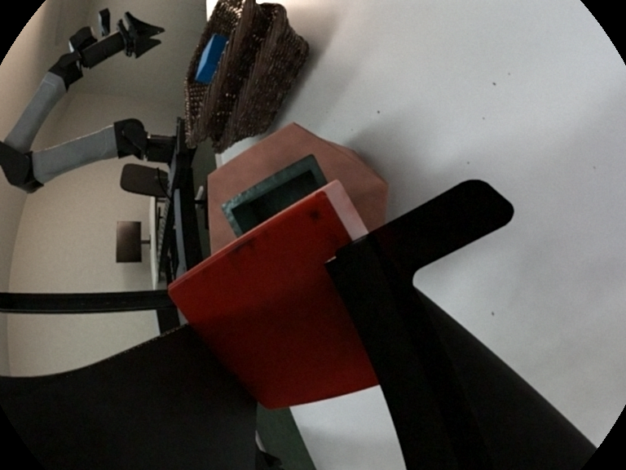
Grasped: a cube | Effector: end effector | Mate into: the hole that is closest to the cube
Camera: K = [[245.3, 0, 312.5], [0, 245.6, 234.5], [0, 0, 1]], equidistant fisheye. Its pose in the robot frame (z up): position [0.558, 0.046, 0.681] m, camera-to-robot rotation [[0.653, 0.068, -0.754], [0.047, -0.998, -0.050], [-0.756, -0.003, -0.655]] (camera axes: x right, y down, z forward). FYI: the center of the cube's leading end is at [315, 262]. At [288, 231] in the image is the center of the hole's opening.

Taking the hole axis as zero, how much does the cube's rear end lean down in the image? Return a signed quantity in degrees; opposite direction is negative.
0
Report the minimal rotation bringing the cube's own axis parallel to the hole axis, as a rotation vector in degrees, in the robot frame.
[0, 0, 0]
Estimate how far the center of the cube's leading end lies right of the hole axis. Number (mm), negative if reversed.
+19
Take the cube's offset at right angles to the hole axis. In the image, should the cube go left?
Yes
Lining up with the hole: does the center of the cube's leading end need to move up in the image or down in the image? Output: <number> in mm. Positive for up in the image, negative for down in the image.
+5
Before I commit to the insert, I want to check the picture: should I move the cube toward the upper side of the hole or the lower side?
Move it toward the upper side in the picture.
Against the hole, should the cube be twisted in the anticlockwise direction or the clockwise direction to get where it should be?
clockwise
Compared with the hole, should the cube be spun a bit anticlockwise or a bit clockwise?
clockwise
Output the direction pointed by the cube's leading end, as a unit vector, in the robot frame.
[-0.63, 0.22, -0.74]
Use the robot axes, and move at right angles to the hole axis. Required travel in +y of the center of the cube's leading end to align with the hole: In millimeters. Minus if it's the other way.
+5
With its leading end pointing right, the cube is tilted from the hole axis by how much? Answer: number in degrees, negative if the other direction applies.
0
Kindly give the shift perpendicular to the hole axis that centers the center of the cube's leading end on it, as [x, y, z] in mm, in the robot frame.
[-13.4, 5.0, 13.1]
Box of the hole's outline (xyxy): [230, 165, 352, 286]
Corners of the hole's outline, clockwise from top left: [230, 209], [308, 165], [352, 254], [272, 286]
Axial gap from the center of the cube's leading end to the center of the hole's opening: 29 mm
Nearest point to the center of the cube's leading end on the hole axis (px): [272, 247]
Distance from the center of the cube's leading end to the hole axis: 19 mm
